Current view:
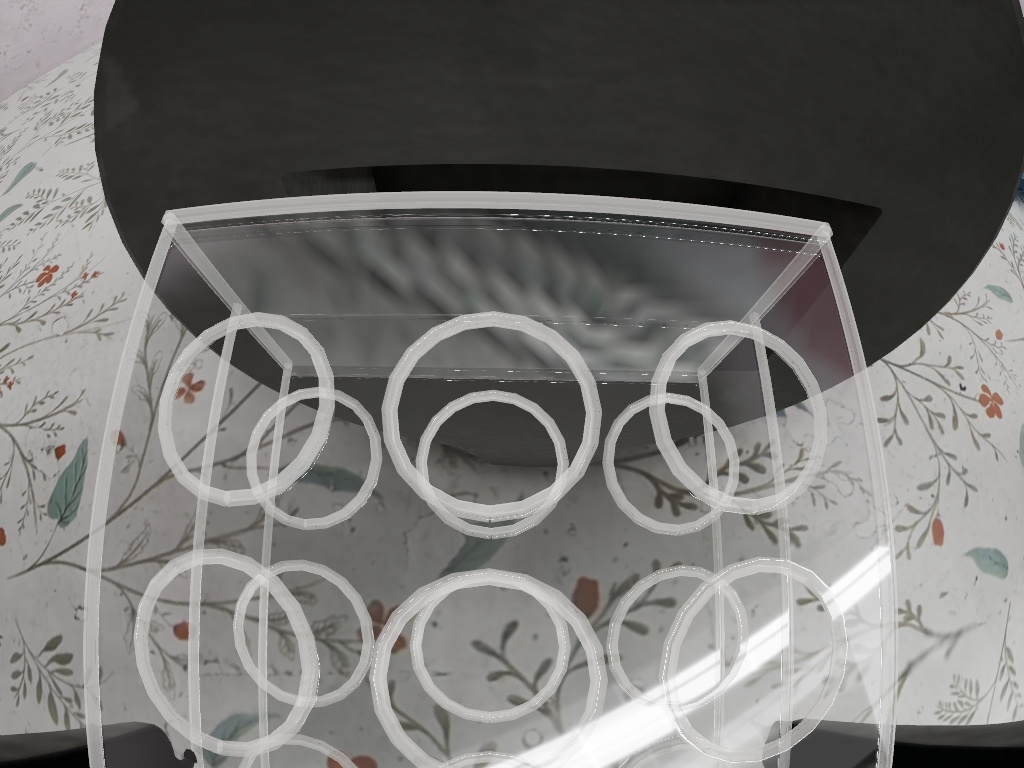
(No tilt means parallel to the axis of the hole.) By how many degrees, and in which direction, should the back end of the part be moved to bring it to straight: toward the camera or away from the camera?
6.3°, toward the camera
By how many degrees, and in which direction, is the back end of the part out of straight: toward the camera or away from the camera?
6.3°, away from the camera
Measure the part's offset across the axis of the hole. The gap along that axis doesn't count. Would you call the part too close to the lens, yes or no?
Yes
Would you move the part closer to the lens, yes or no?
No
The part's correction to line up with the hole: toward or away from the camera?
Away
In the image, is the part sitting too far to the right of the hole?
No
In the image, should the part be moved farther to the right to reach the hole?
Yes
